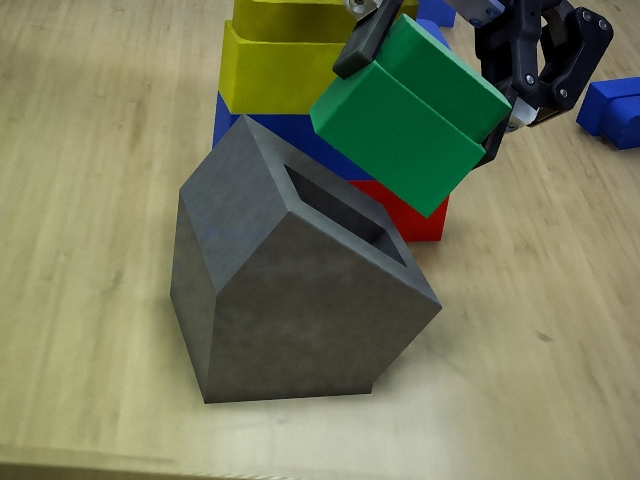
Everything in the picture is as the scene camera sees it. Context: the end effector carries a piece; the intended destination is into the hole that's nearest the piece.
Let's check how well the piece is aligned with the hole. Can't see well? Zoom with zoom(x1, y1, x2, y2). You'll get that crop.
zoom(150, 0, 460, 310)
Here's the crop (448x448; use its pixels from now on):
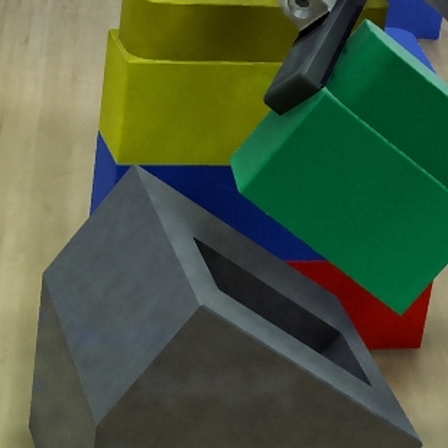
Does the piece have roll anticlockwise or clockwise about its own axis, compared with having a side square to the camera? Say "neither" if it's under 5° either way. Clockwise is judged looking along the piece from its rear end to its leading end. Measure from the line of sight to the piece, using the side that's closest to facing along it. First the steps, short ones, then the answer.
Across its leading end, its midline runs from (233, 175) to (392, 297)
Square to the camera, that would run from (234, 167) to (394, 307)
So it's rolled about 19° anticlockwise
Answer: anticlockwise
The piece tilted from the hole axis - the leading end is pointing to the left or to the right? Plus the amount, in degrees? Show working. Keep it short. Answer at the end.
Leading end at (314, 237)
50 mm back along its center line: (425, 109)
If it were straight, that would be at (425, 109)
The difference has a component of 0.1 px to the right
At about 3.45 px/mm, that's 0.1 / 3.45 = 0.0 mm
Its rear end leans asin(0.0 / 50) = 0° that way
Answer: 0°
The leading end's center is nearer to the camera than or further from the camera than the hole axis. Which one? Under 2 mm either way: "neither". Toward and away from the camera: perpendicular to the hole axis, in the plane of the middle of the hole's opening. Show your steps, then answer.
Leading end at (314, 237), hole at (282, 312)
Gap along the axis ≈ 27.0 mm
Pushed straight in, it lands at (256, 303)
Its miss has a component of 11.4 px nearer to the camera
Scale that way ≈ 0.79 px/mm
Offset = 11.4 / 0.79 = 14.4 mm
Answer: nearer
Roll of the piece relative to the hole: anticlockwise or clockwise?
clockwise
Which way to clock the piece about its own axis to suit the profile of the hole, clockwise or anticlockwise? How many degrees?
anticlockwise, 13°
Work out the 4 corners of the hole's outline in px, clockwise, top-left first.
(191, 235), (341, 332), (373, 387), (218, 289)
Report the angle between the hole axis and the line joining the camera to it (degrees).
76°
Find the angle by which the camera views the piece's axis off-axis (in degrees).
79°
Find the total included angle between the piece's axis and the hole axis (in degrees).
1°
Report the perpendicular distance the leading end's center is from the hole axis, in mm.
16.3 mm
